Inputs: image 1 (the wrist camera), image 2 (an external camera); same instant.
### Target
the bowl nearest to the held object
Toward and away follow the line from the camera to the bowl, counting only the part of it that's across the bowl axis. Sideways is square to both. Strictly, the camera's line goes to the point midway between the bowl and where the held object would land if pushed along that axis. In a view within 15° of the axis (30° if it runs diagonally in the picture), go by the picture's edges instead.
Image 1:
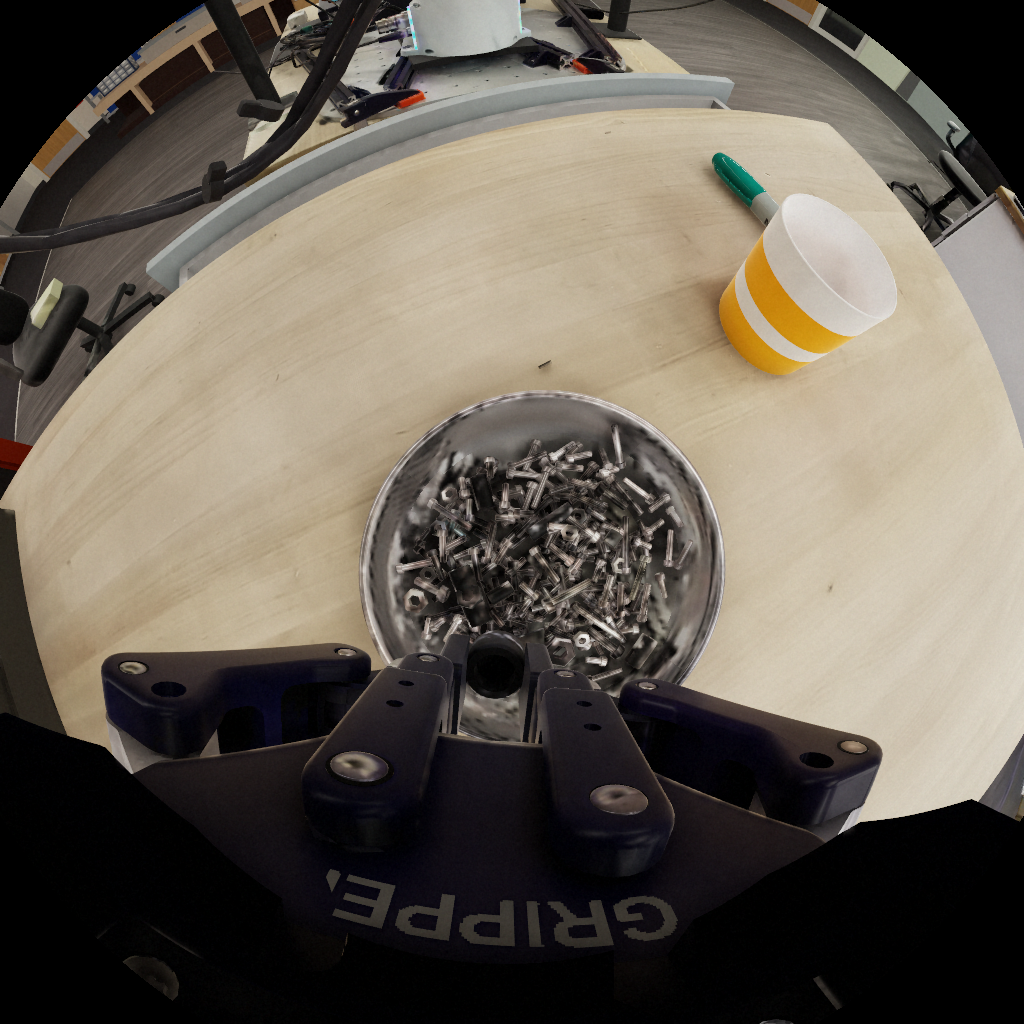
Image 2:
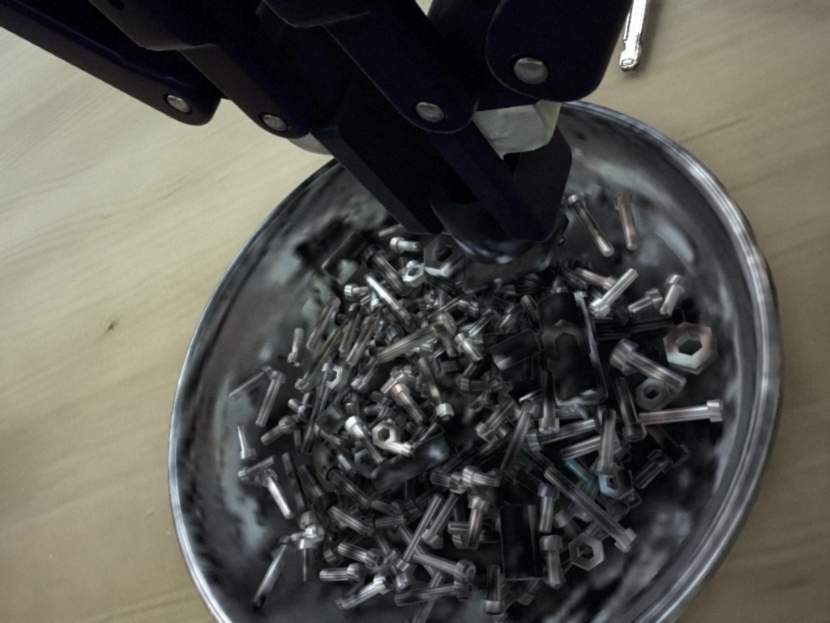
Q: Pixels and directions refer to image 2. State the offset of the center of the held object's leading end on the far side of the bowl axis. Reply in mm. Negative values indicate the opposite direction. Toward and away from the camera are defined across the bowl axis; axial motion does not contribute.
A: 4.4
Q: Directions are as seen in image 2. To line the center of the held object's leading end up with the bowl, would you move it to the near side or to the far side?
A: near side
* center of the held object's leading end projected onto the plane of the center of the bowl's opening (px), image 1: (498, 652)
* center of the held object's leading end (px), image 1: (497, 656)
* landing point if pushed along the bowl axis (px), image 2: (512, 238)
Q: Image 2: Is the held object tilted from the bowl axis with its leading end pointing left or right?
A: left
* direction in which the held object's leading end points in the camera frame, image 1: [0.02, 0.02, 1.00]
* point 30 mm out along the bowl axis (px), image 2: (337, 296)
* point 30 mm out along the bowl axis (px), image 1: (554, 583)
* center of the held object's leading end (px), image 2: (502, 224)
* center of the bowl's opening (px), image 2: (411, 355)
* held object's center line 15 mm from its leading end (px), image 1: (494, 671)
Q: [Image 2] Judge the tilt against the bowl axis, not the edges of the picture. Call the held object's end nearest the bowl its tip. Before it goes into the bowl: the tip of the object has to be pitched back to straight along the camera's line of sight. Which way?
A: Away from the lens
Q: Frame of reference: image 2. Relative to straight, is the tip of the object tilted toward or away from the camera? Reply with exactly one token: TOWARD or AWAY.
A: TOWARD
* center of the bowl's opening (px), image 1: (547, 575)
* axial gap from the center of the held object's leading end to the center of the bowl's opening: 5.9 mm
